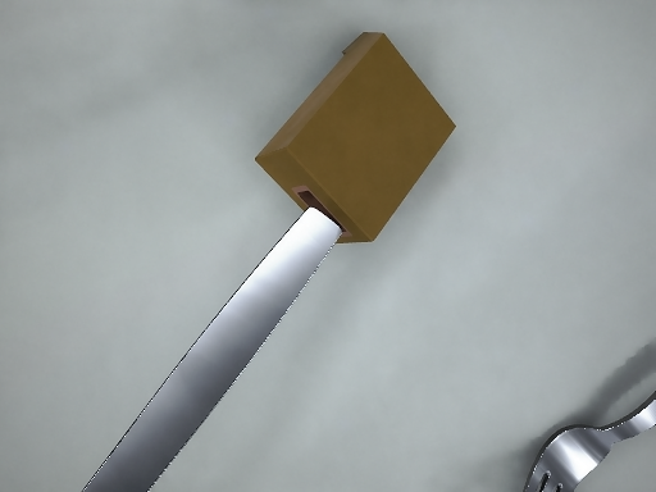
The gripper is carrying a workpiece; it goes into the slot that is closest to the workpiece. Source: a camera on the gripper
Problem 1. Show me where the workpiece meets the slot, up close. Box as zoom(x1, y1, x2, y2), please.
zoom(200, 90, 460, 350)
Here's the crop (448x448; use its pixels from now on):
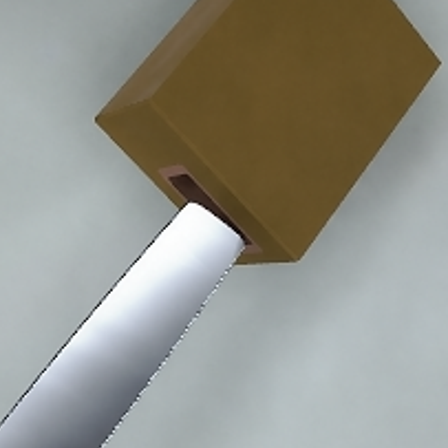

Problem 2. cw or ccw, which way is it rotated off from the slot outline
ccw

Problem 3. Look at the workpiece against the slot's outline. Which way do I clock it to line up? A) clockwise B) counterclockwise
A

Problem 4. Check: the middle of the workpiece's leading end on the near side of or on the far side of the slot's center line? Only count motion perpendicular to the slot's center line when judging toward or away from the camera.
near side

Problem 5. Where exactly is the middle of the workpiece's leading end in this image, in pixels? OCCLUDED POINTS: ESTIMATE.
(216, 223)

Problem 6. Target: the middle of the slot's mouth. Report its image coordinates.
(209, 210)

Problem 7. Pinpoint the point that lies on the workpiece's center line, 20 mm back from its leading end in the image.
(131, 334)

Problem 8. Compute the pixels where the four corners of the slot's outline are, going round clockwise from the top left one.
(165, 177), (186, 173), (253, 244), (231, 246)

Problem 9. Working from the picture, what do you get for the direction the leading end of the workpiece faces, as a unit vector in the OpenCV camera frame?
[0.56, -0.74, 0.37]

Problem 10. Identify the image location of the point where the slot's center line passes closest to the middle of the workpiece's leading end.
(189, 236)

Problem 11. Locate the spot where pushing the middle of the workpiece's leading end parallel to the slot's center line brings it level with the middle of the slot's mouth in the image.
(237, 196)
